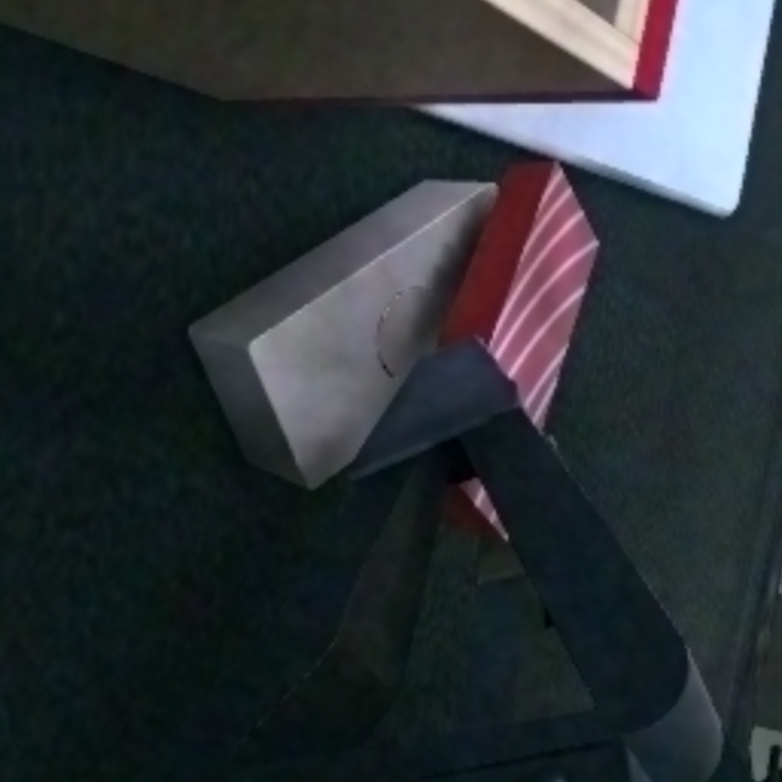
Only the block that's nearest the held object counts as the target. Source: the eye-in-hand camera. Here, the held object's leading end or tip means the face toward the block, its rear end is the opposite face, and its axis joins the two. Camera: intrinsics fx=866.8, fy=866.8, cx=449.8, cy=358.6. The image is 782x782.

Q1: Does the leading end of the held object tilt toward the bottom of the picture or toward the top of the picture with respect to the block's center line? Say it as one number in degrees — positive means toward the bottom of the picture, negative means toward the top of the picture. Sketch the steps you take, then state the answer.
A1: Leading end at (485, 336)
10 mm back along its center line: (530, 333)
If it were straight, that would be at (523, 344)
The difference has a component of 12.1 px toward the top of the picture
At about 5.26 px/mm, that's 12.1 / 5.26 = 2.3 mm
Its rear end leans asin(2.3 / 10) = 13° that way, so its leading end points toward the bottom of the picture
=> +13
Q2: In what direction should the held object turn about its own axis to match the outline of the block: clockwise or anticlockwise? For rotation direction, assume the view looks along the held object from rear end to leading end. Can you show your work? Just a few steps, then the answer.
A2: Across its leading end, its midline runs from (425, 501) to (532, 206)
Matched to the block, that would run from (393, 449) to (552, 254)
So it's rolled about 20° anticlockwise
=> Clockwise
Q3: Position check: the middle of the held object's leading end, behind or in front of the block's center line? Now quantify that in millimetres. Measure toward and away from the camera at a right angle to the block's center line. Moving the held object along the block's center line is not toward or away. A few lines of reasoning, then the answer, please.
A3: Leading end at (485, 336), block at (411, 330)
Gap along the axis ≈ 17.7 mm
Pushed straight on, it lands at (424, 324)
Its miss has a component of 10.6 px away from the viewer
Scale that way ≈ 3.44 px/mm
Offset = 10.6 / 3.44 = 3.1 mm
=> 3.1 mm behind
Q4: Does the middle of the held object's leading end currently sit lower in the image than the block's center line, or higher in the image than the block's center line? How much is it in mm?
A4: 1.9 mm higher
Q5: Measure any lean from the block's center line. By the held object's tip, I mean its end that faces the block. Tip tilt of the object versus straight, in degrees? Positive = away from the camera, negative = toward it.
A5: -10°
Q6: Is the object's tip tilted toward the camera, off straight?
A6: Yes.
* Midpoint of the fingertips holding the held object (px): (499, 392)
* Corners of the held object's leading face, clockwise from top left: (509, 162), (553, 245), (456, 535), (389, 462)
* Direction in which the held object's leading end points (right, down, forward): [-0.84, 0.05, 0.54]
